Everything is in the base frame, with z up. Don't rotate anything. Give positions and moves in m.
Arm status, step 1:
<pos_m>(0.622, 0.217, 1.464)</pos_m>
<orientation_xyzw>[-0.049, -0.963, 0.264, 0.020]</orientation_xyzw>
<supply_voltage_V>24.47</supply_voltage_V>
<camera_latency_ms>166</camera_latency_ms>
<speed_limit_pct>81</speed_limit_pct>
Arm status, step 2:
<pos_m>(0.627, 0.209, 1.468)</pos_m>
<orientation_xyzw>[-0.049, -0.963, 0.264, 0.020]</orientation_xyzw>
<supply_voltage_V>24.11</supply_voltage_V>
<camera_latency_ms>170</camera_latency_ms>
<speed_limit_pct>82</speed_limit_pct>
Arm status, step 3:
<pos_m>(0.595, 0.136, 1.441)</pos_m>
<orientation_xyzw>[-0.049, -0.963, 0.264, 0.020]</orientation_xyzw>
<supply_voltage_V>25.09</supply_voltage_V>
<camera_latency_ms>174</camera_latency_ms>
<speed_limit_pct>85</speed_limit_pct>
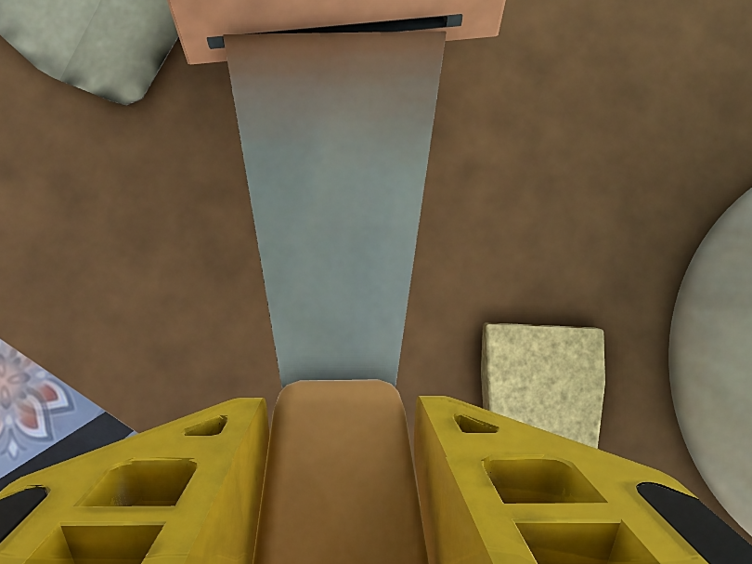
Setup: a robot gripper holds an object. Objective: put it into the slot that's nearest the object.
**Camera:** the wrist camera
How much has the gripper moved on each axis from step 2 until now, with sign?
(-0.032, -0.073, -0.027)
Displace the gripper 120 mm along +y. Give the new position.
(0.595, 0.256, 1.441)
